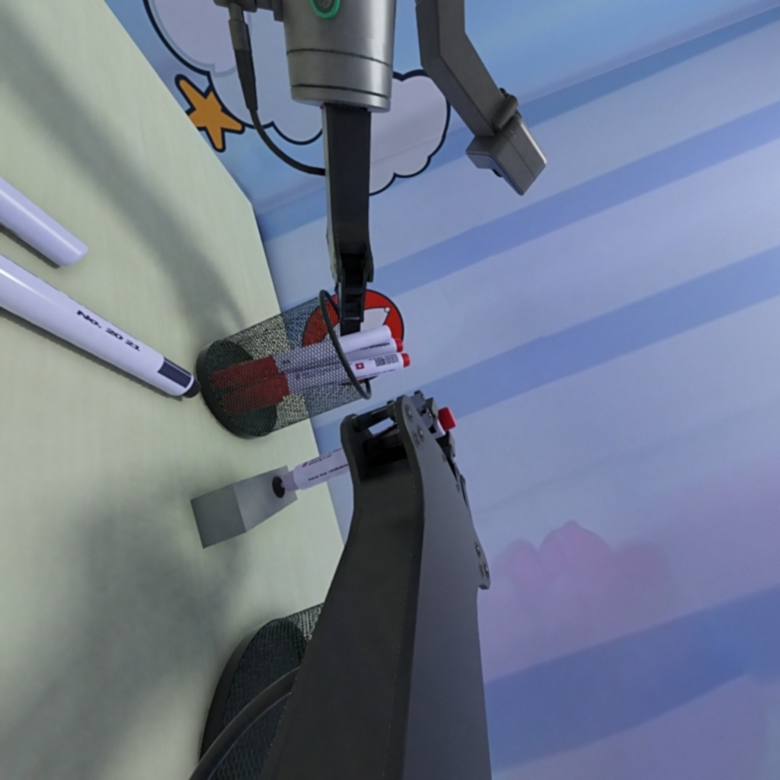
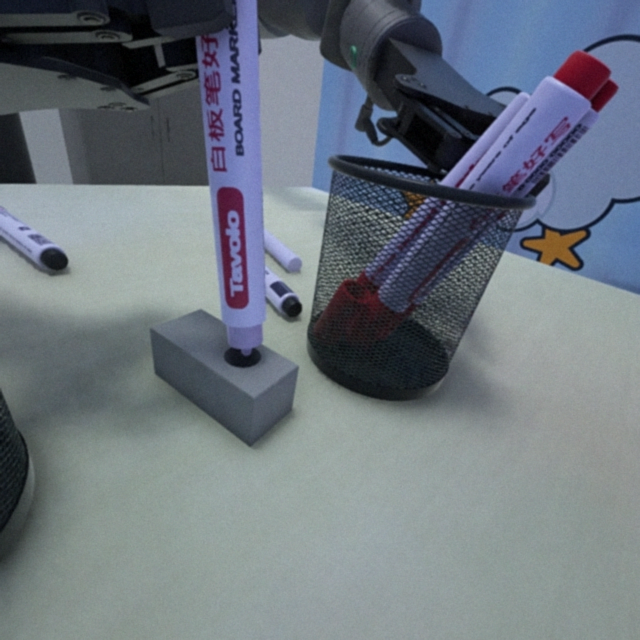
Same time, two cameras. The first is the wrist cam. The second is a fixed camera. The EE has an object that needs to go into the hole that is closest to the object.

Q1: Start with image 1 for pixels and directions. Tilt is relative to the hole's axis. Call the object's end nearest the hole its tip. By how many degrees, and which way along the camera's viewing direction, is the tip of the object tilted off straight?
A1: 9° away from the camera
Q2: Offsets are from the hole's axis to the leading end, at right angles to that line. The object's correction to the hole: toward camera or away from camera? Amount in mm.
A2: Toward camera, 1.9 mm.
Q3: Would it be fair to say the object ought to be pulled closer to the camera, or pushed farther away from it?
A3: pulled
